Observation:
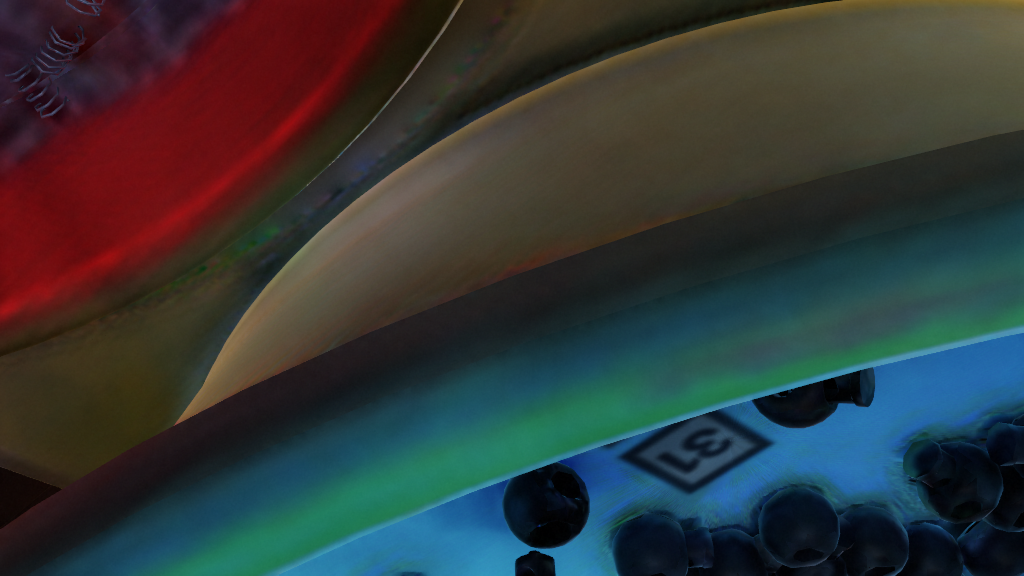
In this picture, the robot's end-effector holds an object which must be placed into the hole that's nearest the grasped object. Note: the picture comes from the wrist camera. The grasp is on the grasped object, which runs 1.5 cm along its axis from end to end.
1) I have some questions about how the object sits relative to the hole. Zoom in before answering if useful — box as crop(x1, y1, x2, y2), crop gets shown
crop(500, 446, 630, 576)
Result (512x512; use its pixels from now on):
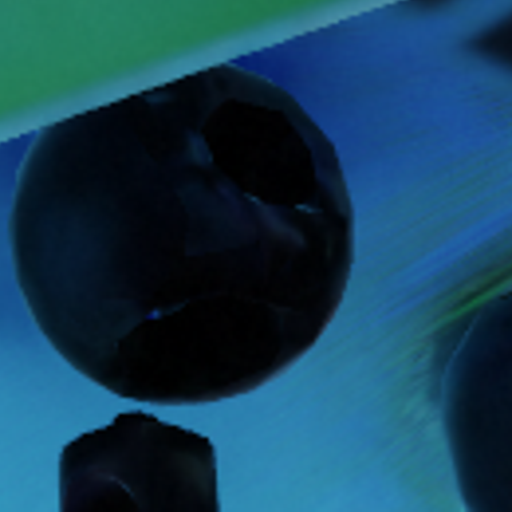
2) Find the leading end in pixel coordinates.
(134,421)
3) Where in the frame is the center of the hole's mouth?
(202,345)
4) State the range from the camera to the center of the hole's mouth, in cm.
23.3 cm
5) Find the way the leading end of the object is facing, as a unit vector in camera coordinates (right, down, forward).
[-0.04, -0.76, 0.64]
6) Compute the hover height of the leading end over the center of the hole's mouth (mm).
1.0
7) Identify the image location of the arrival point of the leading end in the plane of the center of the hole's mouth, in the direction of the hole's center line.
(131,404)
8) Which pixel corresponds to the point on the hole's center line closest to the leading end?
(206,362)
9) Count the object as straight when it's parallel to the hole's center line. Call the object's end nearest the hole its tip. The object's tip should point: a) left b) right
a
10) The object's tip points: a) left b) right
b
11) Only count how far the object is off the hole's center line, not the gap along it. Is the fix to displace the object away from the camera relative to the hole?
No
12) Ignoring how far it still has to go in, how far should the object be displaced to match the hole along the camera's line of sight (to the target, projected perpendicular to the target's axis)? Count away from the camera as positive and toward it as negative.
-4.6 mm
